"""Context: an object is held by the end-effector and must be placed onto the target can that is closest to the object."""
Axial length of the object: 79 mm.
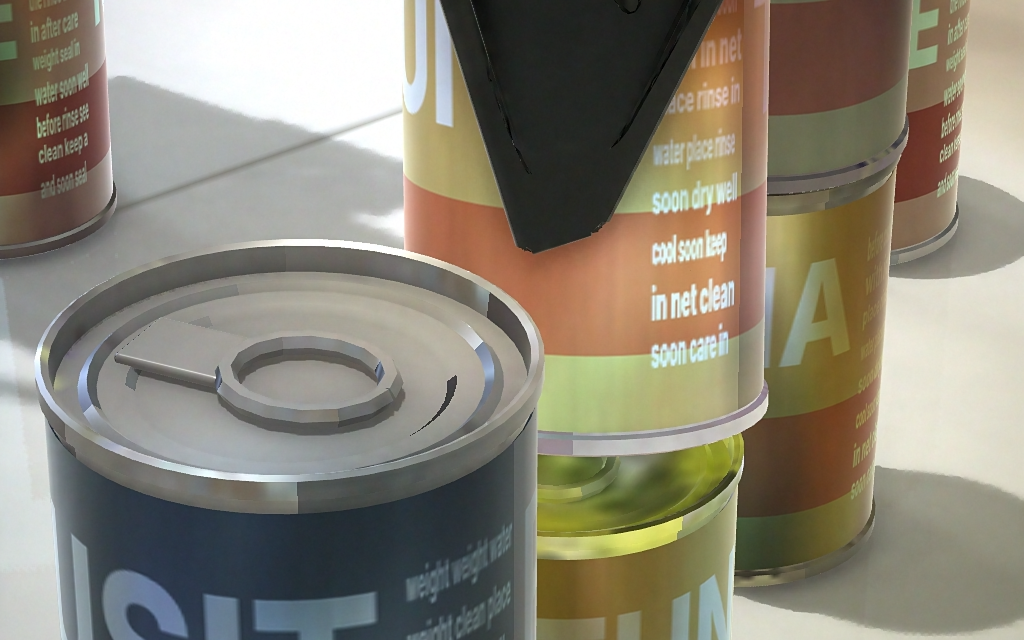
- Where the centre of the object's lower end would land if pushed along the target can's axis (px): (583, 439)
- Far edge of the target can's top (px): (564, 353)
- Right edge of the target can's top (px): (745, 443)

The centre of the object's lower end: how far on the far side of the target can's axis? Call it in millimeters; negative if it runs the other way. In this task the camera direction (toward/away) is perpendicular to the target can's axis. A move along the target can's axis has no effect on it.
0.5
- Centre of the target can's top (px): (561, 440)
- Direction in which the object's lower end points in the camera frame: [-0.01, 0.96, 0.27]

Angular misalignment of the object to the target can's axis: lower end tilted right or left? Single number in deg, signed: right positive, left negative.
0

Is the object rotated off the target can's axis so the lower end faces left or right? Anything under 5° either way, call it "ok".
ok
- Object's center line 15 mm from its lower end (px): (586, 302)

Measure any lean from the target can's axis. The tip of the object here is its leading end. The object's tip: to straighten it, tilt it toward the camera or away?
Away, by 12°.
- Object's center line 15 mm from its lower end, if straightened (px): (586, 310)
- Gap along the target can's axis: 6.4 mm

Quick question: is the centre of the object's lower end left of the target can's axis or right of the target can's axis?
Right

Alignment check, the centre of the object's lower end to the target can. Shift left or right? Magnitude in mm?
3.2 mm left
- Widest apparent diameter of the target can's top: 364 px
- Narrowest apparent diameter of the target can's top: 181 px
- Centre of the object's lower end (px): (584, 401)
